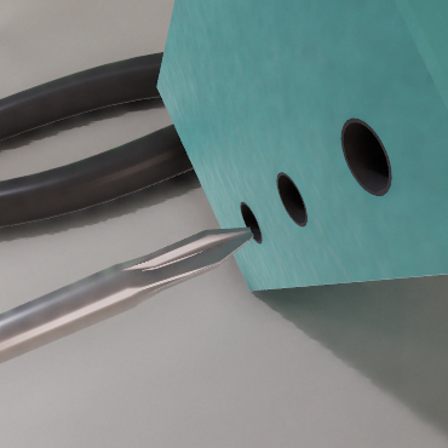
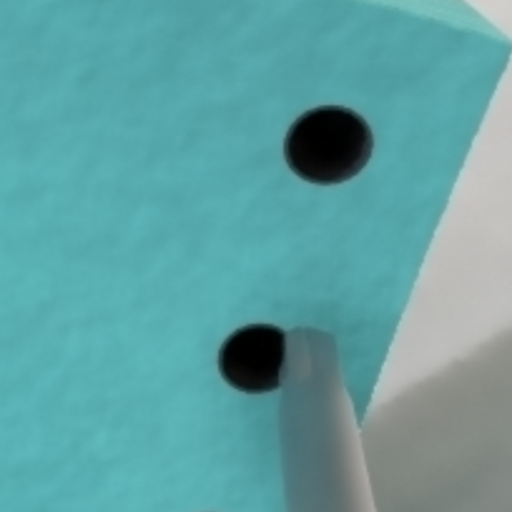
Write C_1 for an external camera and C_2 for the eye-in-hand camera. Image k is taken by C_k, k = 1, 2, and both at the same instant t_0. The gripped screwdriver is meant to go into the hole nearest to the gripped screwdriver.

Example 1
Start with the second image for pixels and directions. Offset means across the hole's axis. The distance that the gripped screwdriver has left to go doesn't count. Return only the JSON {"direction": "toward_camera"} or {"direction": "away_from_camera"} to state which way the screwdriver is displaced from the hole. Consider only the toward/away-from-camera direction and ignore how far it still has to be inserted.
{"direction": "toward_camera"}
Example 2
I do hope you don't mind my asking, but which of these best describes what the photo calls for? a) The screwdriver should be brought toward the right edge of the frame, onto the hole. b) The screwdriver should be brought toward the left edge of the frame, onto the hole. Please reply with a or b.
b
